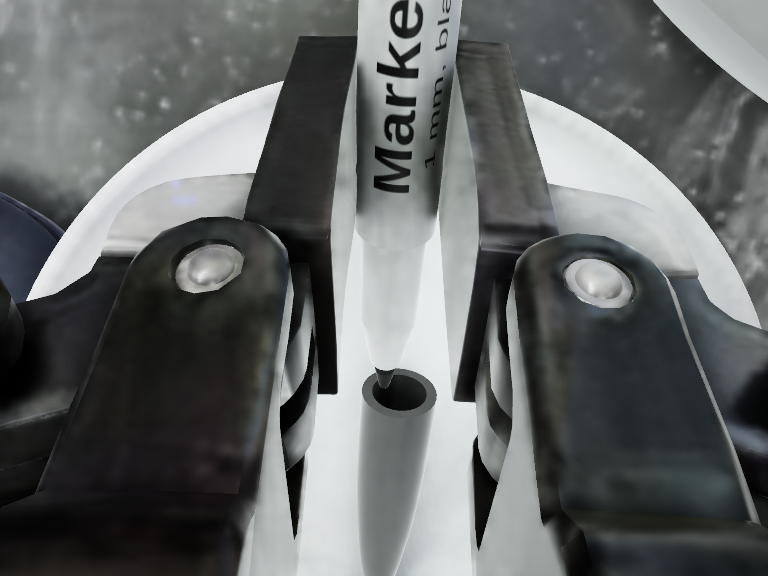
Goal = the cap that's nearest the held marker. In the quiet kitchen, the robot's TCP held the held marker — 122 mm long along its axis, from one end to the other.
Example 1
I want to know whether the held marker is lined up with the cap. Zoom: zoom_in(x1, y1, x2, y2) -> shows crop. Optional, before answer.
zoom_in(260, 250, 530, 520)
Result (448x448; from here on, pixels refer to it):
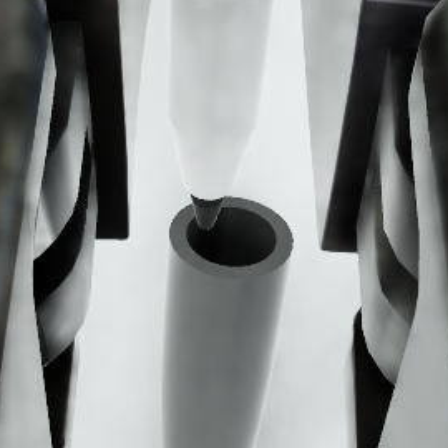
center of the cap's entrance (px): x=231, y=236
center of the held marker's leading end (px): x=205, y=226
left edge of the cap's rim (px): x=185, y=231
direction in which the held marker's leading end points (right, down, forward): [-0.04, 0.71, 0.70]
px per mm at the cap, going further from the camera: 6.3
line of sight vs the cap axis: 50 degrees
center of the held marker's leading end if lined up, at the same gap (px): x=234, y=207
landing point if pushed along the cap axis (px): x=202, y=255

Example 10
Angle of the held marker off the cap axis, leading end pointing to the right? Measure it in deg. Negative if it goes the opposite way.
+1

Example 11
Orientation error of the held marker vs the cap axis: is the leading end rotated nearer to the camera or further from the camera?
further

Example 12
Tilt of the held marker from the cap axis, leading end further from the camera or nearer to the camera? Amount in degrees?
further, 12 degrees

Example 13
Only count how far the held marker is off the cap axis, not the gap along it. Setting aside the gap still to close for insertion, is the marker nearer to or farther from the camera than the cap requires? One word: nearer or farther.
nearer

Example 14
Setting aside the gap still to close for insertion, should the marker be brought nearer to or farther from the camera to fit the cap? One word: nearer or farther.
farther
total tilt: 12 degrees
